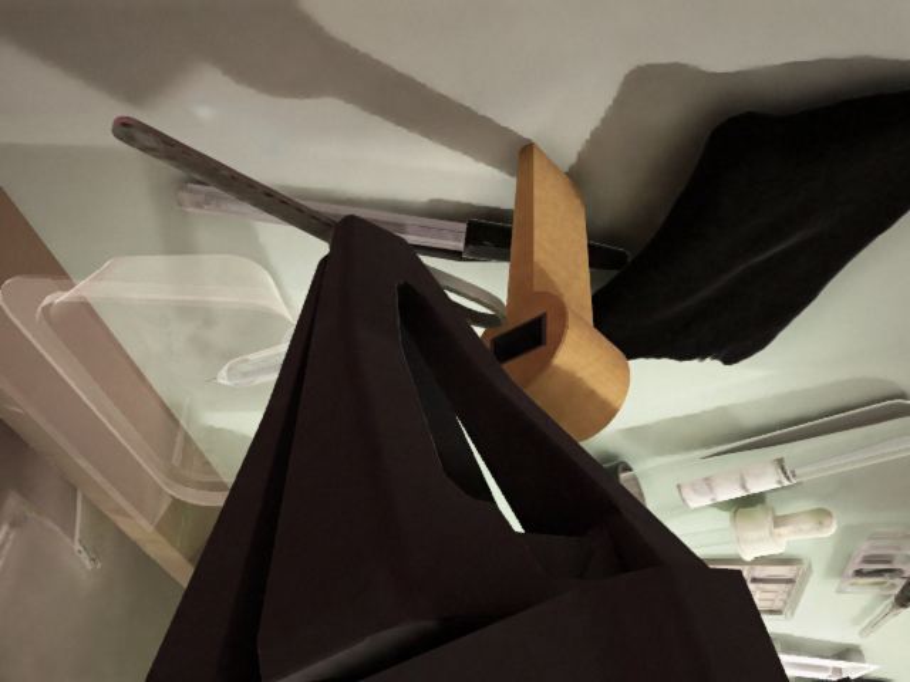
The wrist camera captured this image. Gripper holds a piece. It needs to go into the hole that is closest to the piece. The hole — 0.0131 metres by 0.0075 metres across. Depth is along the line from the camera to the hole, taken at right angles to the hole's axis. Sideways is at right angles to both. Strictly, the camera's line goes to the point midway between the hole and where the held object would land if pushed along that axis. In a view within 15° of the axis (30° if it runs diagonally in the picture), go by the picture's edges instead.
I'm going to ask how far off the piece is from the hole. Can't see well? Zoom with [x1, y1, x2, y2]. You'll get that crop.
[430, 260, 590, 420]
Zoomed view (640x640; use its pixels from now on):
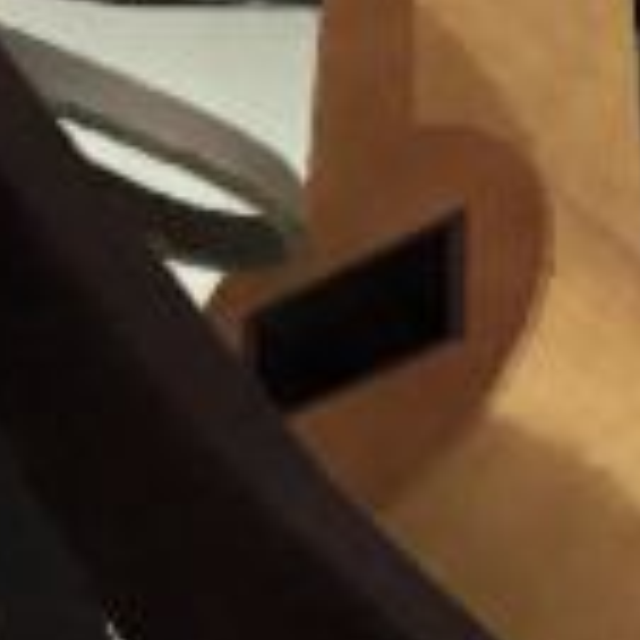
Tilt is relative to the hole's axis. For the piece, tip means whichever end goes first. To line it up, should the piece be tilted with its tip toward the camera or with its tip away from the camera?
Tilt it 9.7° with its tip toward the camera.
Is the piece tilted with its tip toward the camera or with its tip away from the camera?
It's tilted 9.7° with its tip away from the camera.
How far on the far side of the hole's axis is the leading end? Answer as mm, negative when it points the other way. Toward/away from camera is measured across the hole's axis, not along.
3.0
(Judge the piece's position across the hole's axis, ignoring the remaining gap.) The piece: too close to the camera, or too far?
Too far
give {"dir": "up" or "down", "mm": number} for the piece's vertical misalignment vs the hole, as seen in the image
{"dir": "up", "mm": 1.4}
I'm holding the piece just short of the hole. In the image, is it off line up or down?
up
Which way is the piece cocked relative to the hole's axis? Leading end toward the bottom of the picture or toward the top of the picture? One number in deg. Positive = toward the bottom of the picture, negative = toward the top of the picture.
-8.9
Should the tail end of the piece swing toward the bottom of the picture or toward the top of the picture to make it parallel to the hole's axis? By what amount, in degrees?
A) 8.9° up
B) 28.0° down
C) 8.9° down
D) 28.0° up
A
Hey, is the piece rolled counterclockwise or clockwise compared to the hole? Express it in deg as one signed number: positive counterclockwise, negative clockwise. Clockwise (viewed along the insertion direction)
-2.1
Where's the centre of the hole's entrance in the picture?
(349, 325)
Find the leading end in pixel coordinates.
(286, 239)
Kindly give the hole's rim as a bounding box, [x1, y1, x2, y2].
[251, 222, 449, 426]
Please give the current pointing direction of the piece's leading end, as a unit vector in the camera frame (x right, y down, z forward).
[0.69, 0.31, 0.66]
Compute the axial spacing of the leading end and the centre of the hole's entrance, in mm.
4.5
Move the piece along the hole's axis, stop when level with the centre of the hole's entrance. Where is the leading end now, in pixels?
(340, 283)
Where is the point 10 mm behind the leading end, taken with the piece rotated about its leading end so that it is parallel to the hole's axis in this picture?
(160, 138)
